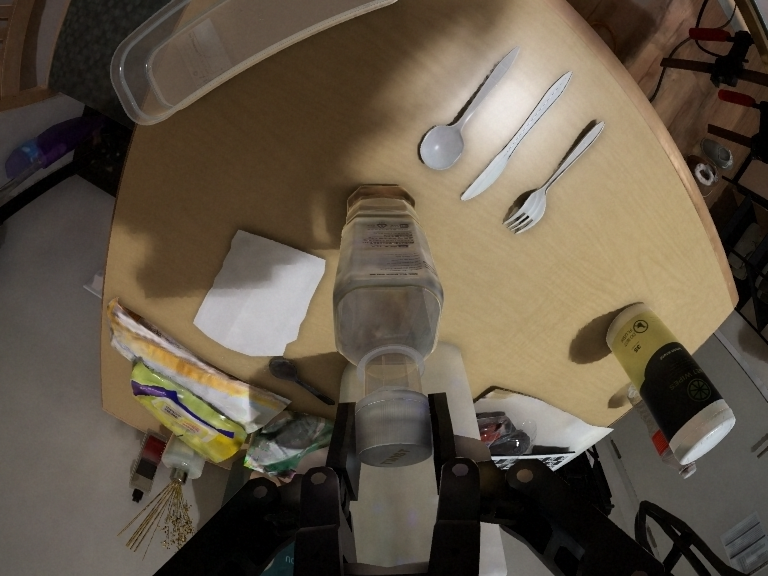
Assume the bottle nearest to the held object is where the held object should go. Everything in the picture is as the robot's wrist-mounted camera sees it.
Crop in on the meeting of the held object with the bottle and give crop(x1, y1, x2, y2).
crop(300, 340, 460, 500)
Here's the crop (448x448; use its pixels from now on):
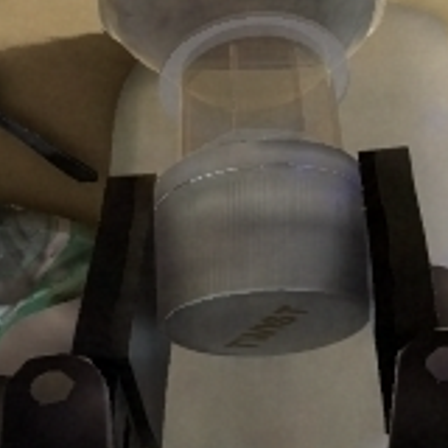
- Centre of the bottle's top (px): (260, 180)
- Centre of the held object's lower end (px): (259, 191)
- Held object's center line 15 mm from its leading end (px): (265, 284)
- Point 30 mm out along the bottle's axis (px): (270, 353)
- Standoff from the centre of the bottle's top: 4.7 mm
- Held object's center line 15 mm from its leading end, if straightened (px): (264, 276)
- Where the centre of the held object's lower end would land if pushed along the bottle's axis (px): (257, 167)
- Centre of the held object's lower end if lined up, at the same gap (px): (261, 205)
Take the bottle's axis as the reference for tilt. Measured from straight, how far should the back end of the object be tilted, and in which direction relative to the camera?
10°, toward the camera
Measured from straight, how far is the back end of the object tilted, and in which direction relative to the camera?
10°, away from the camera
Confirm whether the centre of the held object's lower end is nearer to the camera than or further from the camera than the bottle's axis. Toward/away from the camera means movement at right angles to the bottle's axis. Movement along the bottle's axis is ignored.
Nearer
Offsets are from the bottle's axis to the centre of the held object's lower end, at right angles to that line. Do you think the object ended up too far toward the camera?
Yes
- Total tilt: 10°
